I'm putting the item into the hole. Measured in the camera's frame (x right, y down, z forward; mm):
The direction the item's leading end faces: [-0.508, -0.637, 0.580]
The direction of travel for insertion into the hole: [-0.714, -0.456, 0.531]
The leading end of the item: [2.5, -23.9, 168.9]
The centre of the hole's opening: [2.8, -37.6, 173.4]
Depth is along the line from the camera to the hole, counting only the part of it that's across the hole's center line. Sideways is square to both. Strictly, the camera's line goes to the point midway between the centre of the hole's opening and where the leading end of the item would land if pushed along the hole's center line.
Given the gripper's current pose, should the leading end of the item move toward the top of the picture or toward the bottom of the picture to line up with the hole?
Up
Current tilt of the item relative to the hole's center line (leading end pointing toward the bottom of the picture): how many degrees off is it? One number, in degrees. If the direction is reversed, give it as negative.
-14
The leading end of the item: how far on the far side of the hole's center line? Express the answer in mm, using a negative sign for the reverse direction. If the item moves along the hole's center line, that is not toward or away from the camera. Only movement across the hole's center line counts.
-2.3
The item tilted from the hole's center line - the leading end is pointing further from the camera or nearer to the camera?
Further
